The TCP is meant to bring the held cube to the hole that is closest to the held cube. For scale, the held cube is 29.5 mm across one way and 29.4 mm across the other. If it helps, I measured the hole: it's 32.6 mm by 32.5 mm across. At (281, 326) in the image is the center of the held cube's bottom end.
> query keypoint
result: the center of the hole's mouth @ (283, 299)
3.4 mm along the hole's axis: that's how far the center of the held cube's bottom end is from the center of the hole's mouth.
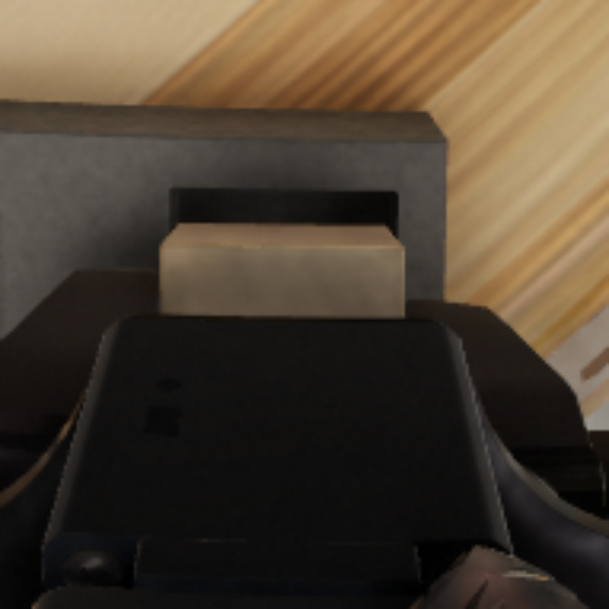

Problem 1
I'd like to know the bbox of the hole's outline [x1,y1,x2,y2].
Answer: [169, 186, 398, 404]
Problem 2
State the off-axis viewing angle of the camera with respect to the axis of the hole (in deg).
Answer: 15 degrees
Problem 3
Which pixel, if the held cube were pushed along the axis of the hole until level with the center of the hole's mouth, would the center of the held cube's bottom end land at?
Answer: (281, 319)
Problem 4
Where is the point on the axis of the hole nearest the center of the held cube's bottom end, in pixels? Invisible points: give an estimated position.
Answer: (282, 305)
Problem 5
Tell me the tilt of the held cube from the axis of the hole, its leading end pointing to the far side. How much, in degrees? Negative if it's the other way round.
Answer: 8
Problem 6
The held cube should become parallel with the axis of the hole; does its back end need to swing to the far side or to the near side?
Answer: Far side
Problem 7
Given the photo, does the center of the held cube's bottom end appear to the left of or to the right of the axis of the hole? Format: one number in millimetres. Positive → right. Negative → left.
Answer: 0
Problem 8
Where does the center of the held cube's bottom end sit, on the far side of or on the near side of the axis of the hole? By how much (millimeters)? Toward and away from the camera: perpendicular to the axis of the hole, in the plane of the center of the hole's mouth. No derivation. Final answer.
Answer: Far side, 3 mm
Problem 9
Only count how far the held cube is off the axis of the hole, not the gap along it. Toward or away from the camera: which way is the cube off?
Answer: Away from the camera
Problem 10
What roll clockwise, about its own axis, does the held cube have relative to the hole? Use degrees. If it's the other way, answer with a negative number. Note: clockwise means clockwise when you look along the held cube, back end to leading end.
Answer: 0
